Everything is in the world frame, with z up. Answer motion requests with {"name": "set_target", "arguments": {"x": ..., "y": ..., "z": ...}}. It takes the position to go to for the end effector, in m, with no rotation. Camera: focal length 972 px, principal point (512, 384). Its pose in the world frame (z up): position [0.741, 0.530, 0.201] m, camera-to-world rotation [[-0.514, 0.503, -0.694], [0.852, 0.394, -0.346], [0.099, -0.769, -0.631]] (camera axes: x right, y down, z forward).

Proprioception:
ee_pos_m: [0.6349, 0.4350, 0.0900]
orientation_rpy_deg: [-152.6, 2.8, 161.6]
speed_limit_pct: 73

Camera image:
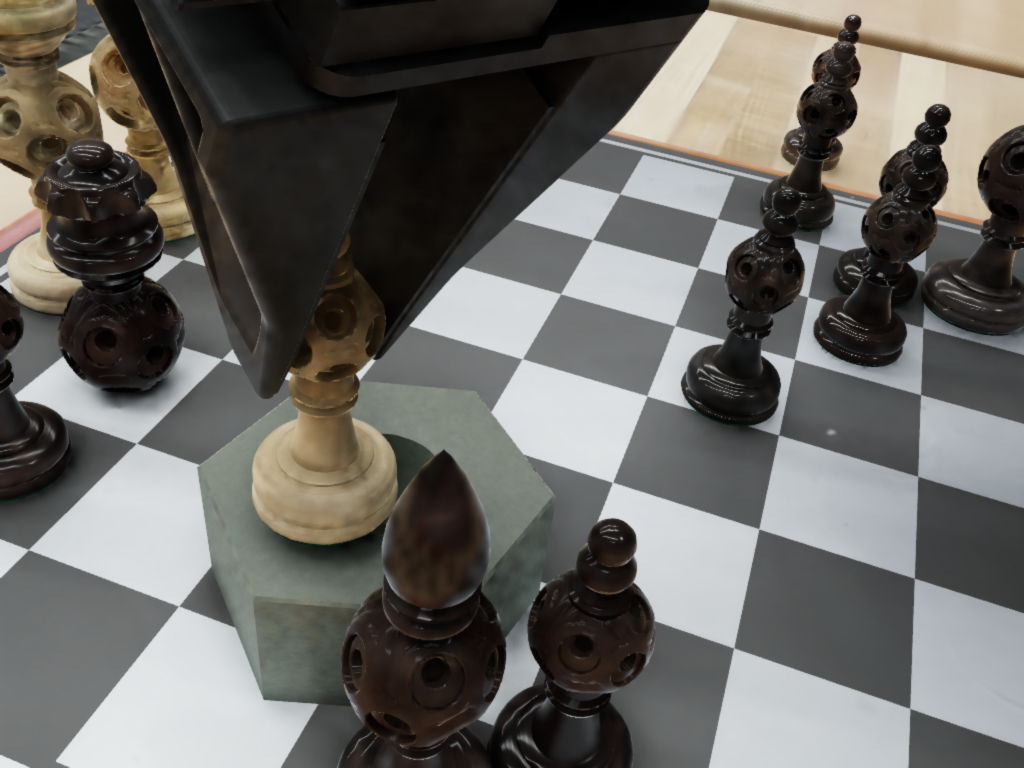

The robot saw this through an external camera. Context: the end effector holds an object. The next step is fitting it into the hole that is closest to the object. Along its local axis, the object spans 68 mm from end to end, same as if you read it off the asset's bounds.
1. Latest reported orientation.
[-152.6, 2.8, 161.6]
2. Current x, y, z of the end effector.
[0.6349, 0.4350, 0.0900]
